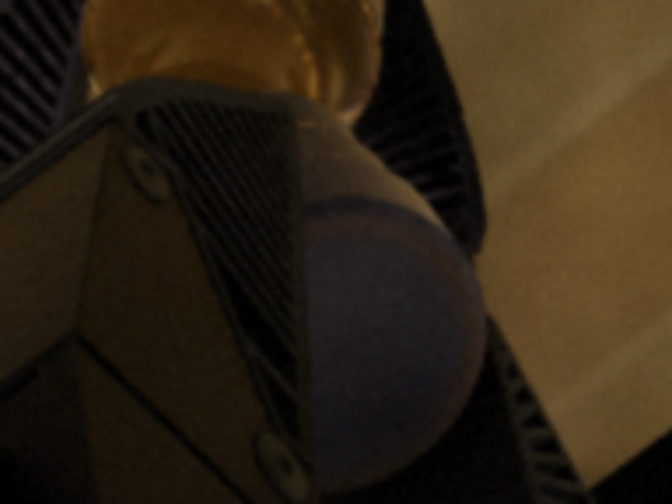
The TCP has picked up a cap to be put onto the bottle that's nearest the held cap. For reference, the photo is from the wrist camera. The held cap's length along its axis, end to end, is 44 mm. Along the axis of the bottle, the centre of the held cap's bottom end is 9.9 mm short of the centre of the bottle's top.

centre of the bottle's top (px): (209, 143)
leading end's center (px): (262, 187)
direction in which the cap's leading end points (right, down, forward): [-0.29, -0.23, 0.93]
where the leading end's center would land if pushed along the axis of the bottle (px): (269, 147)
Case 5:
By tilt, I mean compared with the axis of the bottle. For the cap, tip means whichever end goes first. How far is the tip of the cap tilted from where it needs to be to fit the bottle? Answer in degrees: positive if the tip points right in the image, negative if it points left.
-12°
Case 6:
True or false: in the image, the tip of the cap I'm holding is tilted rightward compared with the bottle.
False
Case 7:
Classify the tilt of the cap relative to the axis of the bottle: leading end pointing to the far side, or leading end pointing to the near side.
far side
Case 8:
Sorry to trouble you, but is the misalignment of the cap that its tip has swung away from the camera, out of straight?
Yes
